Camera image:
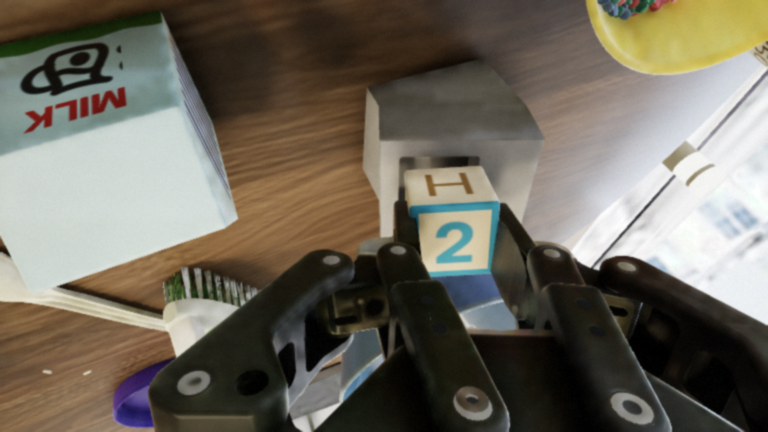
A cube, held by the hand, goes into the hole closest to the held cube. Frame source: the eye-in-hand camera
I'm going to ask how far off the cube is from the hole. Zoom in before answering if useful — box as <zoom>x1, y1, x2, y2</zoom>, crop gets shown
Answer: <zoom>350, 120, 520, 290</zoom>
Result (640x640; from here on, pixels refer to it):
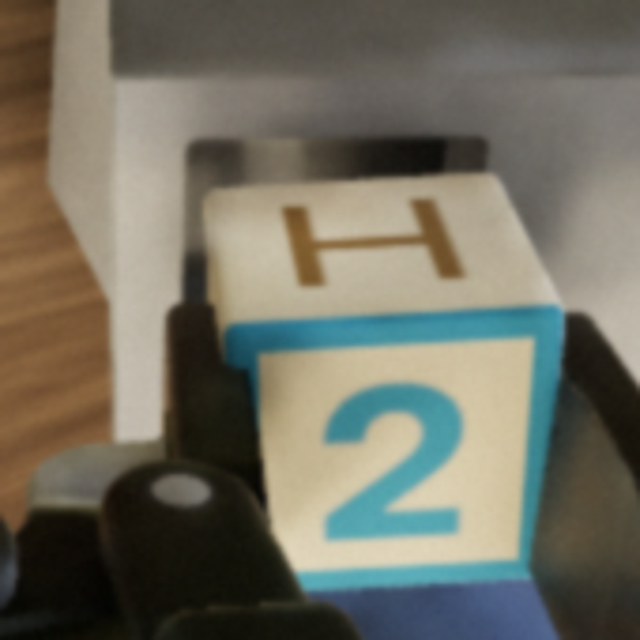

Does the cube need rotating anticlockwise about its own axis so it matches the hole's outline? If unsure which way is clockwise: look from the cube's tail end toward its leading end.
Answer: no

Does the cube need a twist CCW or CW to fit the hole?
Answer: It needs a 3° twist CW.

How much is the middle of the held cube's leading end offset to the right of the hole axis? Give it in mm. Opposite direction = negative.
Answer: 1.5

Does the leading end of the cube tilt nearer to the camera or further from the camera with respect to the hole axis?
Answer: further

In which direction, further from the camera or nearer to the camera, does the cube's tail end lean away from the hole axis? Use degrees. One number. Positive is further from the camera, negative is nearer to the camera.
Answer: -11

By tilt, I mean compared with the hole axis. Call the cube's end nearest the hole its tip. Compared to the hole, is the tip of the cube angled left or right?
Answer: Left.

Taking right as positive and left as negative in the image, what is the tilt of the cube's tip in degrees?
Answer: -2°

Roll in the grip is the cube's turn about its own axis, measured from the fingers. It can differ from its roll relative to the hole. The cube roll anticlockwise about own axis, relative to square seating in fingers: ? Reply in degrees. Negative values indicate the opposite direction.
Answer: 6
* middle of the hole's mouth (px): [326, 259]
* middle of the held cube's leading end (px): [348, 305]
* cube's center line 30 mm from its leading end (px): [391, 458]
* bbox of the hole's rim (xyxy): [179, 136, 490, 369]
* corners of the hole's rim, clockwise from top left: [186, 139], [490, 136], [451, 366], [179, 369]
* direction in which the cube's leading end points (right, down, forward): [-0.02, -0.50, 0.86]
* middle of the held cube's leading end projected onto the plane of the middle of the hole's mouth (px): [339, 254]
